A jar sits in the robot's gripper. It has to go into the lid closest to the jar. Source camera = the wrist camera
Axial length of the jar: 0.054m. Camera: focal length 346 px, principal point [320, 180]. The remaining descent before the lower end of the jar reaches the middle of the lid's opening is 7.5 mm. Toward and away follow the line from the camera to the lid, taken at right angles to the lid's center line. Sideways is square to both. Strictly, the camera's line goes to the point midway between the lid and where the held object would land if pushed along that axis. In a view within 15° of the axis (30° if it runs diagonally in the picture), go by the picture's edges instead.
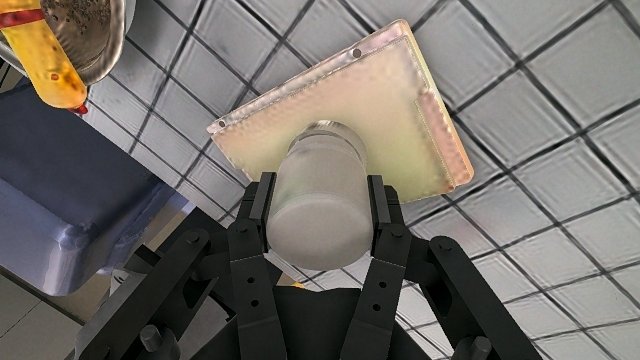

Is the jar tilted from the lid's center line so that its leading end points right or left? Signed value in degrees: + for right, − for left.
-15.2
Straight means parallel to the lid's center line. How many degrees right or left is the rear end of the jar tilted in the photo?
15.2° right.
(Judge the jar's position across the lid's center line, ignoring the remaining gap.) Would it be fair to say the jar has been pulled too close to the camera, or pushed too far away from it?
pulled
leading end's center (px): [322, 167]
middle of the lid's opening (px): [324, 165]
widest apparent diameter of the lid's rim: 73 px
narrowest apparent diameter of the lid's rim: 57 px
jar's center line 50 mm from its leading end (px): [319, 232]
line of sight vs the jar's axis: 35.6 deg
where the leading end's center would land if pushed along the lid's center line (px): [326, 160]
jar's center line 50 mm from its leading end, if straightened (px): [288, 227]
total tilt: 16.3 deg
